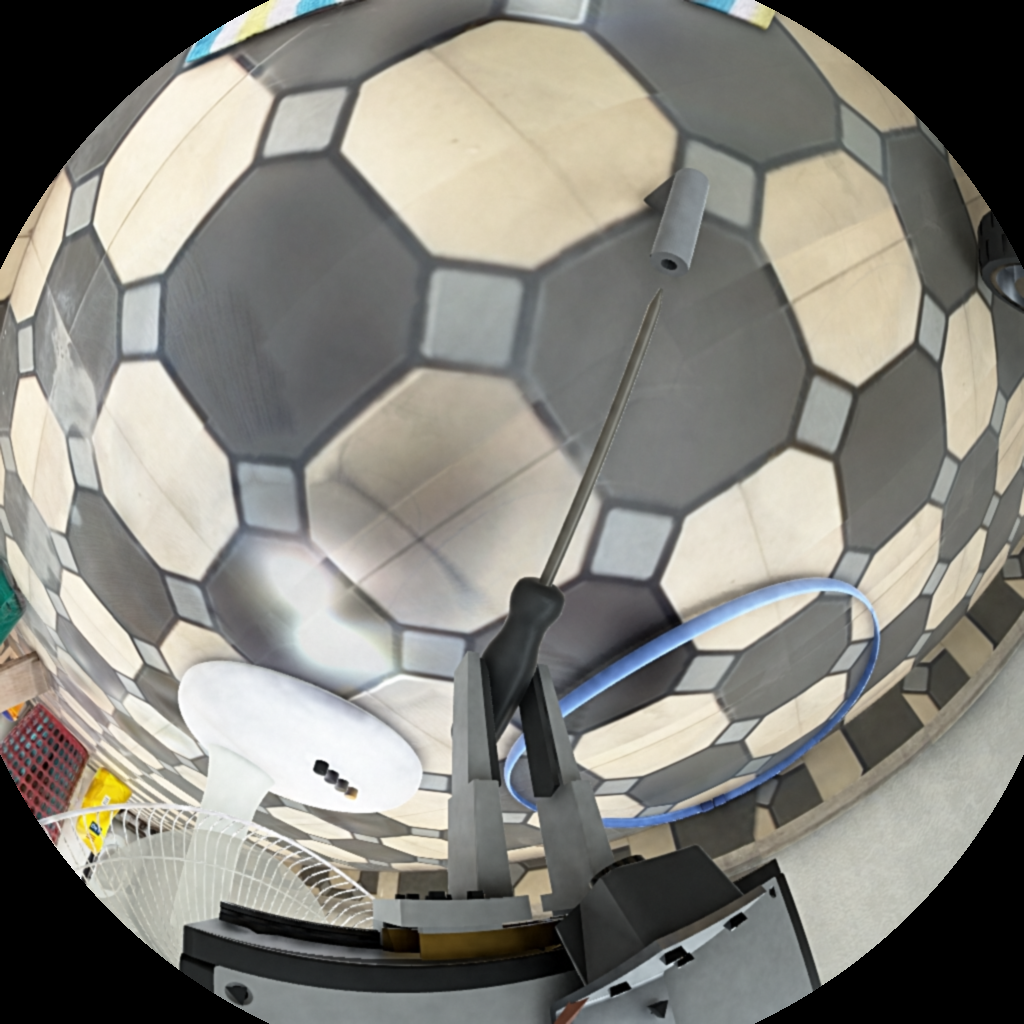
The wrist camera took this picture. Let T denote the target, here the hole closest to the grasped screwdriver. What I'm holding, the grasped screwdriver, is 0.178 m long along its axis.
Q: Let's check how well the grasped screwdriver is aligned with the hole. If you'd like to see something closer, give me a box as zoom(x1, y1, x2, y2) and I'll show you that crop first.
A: zoom(590, 240, 710, 360)
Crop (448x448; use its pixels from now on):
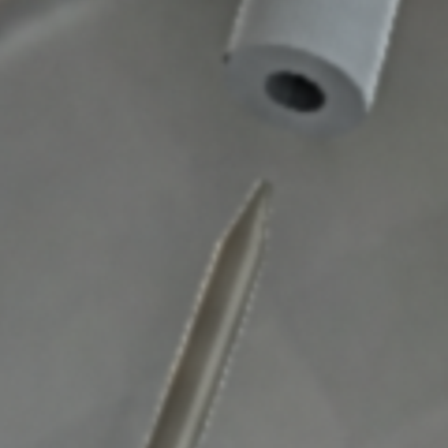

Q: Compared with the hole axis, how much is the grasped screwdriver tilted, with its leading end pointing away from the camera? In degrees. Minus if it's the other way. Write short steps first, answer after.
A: If it were straight, the grasped screwdriver would be seen about 57° from end-on
It's seen about 59° from end-on
Its rear end leans 59 - 57 = 2° further from the camera, so its leading end points nearer to the camera
=> -2

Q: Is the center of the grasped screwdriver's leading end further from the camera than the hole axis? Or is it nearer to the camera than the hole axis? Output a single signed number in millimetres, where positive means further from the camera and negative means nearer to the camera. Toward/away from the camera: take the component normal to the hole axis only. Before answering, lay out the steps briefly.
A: Leading end at [265, 184], hole at [294, 92]
Gap along the axis ≈ 7.8 mm
Pushed straight in, it lands at [284, 121]
Its miss has a component of 31.2 px further from the camera
Scale that way ≈ 6.04 px/mm
Offset = 31.2 / 6.04 = 5.2 mm
=> 5.2
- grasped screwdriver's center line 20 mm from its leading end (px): [202, 364]
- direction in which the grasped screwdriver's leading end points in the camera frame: [0.37, -0.92, -0.12]
